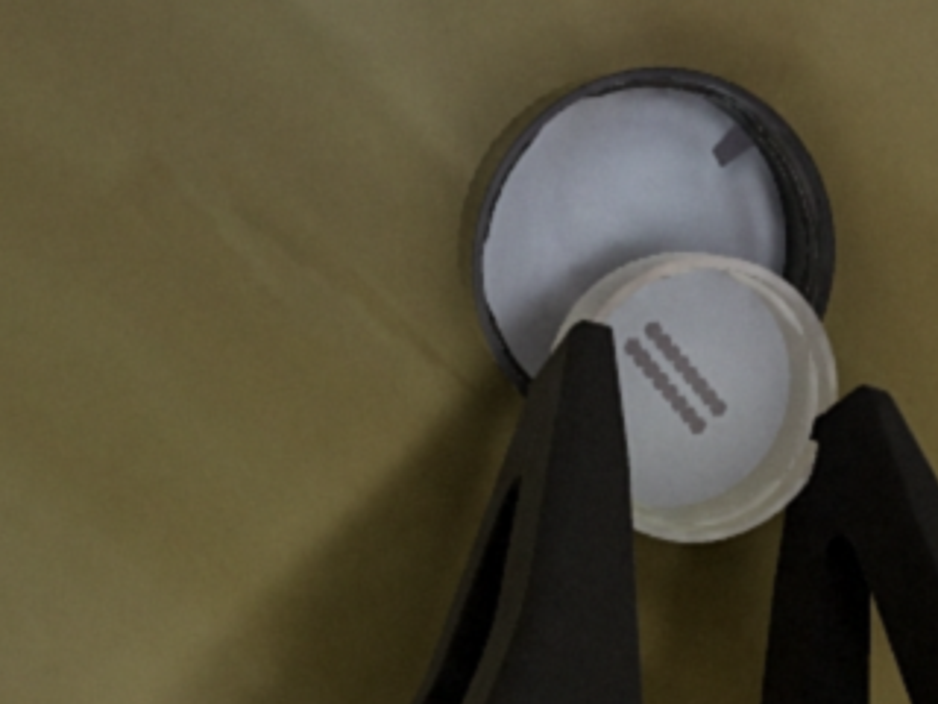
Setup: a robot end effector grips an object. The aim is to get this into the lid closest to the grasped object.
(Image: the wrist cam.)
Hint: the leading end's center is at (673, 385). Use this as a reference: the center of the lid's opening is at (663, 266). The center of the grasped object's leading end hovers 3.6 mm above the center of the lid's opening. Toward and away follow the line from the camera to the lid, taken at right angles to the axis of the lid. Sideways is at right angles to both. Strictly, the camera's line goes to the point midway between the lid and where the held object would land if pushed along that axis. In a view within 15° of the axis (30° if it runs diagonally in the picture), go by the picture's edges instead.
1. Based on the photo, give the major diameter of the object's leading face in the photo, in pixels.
266

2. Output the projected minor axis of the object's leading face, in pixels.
248

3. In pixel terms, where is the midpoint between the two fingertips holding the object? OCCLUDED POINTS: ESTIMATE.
(714, 379)

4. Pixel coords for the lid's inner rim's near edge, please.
(507, 167)

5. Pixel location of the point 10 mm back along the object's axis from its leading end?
(704, 400)

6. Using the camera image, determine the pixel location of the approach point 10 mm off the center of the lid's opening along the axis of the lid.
(693, 279)

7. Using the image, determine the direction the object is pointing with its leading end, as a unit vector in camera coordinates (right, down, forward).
[-0.32, -0.18, 0.93]

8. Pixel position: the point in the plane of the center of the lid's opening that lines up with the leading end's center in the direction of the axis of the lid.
(664, 378)

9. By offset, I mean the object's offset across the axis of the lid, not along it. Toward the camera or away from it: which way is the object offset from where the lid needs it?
Away

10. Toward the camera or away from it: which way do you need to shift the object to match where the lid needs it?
Toward

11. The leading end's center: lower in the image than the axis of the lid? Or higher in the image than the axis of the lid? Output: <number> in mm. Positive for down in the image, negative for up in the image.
10.9

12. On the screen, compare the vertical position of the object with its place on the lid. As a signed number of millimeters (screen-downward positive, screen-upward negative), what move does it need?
-10.9 mm

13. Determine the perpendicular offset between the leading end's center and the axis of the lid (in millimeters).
13.0
